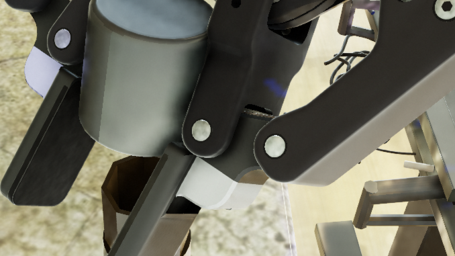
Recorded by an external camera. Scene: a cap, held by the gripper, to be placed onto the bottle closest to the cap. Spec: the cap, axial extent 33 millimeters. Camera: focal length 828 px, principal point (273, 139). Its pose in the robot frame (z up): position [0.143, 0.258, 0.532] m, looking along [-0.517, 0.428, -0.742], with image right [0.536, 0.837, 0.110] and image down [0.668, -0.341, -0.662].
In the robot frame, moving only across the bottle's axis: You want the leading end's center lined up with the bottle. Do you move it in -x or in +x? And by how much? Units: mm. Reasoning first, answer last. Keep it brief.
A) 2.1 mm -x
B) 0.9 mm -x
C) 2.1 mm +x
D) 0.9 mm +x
Move right ≈ 1.8 mm, along [0.44, 0.90, 0.00]
Move away from the camera ≈ 3.2 mm, along [-0.90, 0.44, 0.00]
x: 1.8 × 0.44 + 3.2 × -0.9 = -2.1 mm
Final answer: A
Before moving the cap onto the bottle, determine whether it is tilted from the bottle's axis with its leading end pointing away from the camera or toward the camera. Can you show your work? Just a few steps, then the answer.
Leading end at (139, 122)
30 mm back along its center line: (154, 20)
If it were straight, that would be at (138, 34)
The difference has a component of 17.1 px away from the camera
At about 2.84 px/mm, that's 17.1 / 2.84 = 6.0 mm
Its upper end leans asin(6.0 / 30) = 12° that way, so its leading end points toward the camera
Final answer: Toward
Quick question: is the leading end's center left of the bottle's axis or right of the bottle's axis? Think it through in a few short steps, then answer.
Leading end at (139, 122), bottle at (146, 184)
Gap along the axis ≈ 29.9 mm
Pushed straight on, it lands at (140, 193)
Its miss has a component of 6.3 px left
Scale that way ≈ 3.55 px/mm
Offset = 6.3 / 3.55 = 1.8 mm
Final answer: Left
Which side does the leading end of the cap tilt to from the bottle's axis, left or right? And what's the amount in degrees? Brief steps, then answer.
Leading end at (139, 122)
30 mm back along its center line: (154, 20)
If it were straight, that would be at (138, 34)
The difference has a component of 17.1 px right
At about 4.34 px/mm, that's 17.1 / 4.34 = 3.9 mm
Its upper end leans asin(3.9 / 30) = 7° that way, so its leading end points left
Final answer: Left, 7 degrees
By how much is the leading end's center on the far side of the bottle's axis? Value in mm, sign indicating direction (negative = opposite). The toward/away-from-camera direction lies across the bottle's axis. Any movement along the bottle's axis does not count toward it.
-3.2
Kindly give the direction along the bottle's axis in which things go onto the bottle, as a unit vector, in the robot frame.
[0.00, 0.00, -1.00]
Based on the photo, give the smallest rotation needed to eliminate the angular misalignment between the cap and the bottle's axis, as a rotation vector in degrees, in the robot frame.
[12, 7, 0]
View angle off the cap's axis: 55 degrees
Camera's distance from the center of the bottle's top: 24.1 cm
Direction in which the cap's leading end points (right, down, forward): [-0.21, 0.79, 0.57]
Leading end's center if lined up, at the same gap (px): (146, 113)
